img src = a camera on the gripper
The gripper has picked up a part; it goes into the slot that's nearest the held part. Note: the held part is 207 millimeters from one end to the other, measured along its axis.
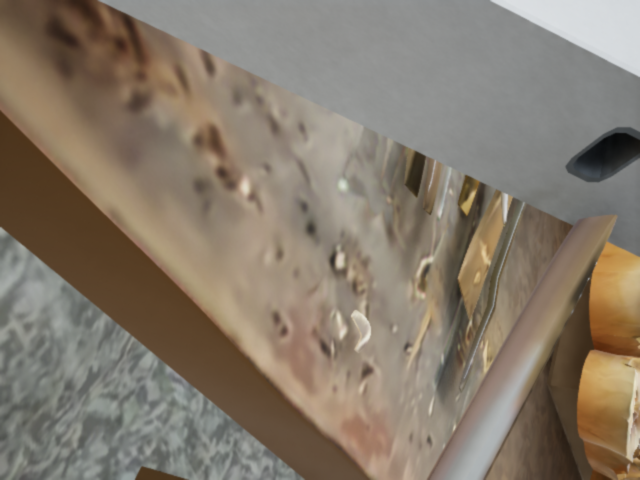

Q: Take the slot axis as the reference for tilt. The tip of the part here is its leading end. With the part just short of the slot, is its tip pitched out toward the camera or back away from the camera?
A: Out toward the camera
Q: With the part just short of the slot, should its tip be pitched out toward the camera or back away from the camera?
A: Back away from the camera
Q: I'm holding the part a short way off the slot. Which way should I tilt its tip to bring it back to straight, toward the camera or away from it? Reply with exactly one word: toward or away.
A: away
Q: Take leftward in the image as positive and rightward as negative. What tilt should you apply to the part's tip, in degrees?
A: 17°
